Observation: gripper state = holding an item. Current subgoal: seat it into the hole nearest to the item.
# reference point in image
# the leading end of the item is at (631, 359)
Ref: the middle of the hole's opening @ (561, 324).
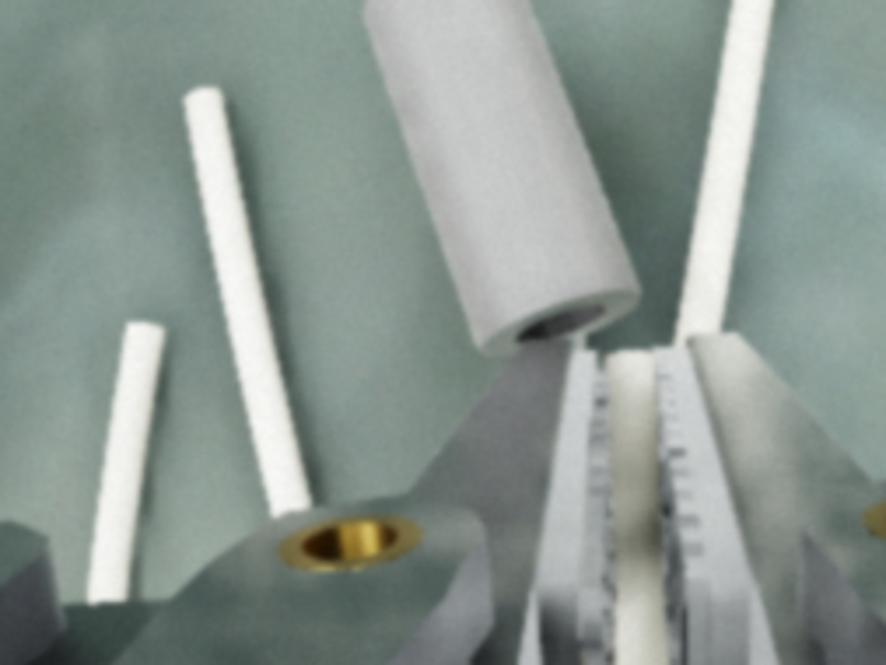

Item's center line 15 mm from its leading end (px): (636, 514)
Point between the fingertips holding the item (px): (635, 467)
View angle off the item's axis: 70.4 degrees
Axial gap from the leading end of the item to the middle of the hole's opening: 6.9 mm
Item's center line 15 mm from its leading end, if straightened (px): (684, 508)
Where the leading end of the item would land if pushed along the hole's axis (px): (606, 293)
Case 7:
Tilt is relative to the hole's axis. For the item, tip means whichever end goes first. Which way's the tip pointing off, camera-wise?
Away from the camera.
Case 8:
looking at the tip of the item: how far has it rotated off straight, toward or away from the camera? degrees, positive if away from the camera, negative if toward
+9.5°
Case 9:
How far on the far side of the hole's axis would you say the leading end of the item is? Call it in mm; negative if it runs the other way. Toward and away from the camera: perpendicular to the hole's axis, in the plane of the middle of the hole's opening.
-5.9
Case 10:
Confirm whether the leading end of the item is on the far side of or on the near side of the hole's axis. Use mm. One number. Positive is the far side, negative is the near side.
-5.9
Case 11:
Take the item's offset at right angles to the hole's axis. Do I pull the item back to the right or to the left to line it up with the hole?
left
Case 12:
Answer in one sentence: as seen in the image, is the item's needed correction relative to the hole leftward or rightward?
Its needed correction is leftward.
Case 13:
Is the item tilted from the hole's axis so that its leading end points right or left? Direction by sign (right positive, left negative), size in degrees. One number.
16.8
